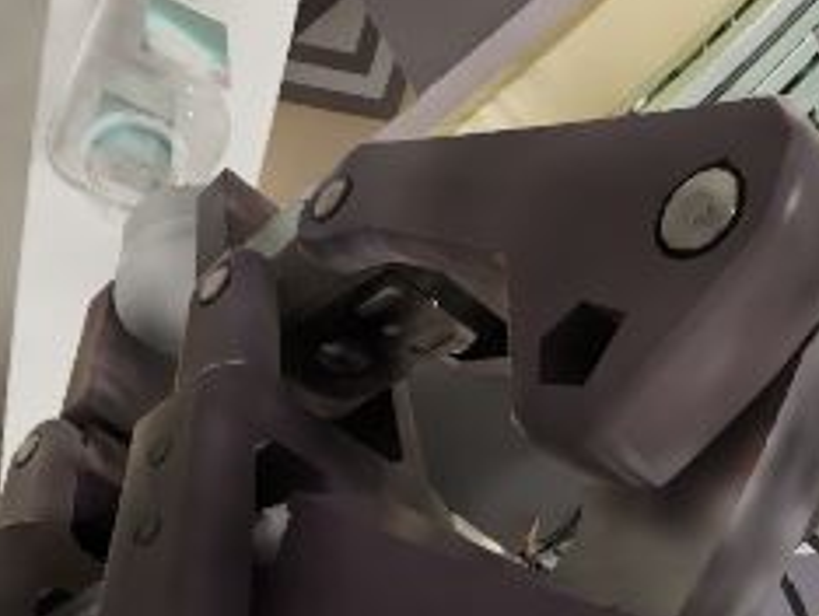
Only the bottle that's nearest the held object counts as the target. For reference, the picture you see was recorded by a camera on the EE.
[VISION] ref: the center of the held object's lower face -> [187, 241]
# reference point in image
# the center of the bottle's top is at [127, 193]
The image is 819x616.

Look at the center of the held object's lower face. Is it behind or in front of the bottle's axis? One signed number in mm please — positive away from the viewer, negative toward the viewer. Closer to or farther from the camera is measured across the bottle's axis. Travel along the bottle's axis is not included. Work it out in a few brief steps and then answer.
Leading end at [187, 241], bottle at [127, 193]
Gap along the axis ≈ 24.8 mm
Pushed straight on, it lands at [190, 175]
Its miss has a component of 24.0 px toward the viewer
Scale that way ≈ 4.28 px/mm
Offset = 24.0 / 4.28 = 5.6 mm
Answer: -5.6
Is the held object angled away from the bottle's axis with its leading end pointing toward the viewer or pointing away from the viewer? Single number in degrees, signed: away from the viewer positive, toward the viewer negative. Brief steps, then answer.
If it were straight, the held object would be seen about 33° from end-on
It's seen about 29° from end-on
Its tail end leans 33 - 29 = 4° toward the viewer, so its leading end points away from the viewer
Answer: +4
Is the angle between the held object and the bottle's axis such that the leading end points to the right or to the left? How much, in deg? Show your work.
Leading end at [187, 241]
10 mm back along its center line: [188, 270]
If it were straight, that would be at [186, 274]
The difference has a component of 0.8 px to the right
At about 6.1 px/mm, that's 0.8 / 6.1 = 0.1 mm
Its tail end leans asin(0.1 / 10) = 1° that way, so its leading end points to the left
Answer: 1° left
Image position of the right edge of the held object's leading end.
[253, 247]
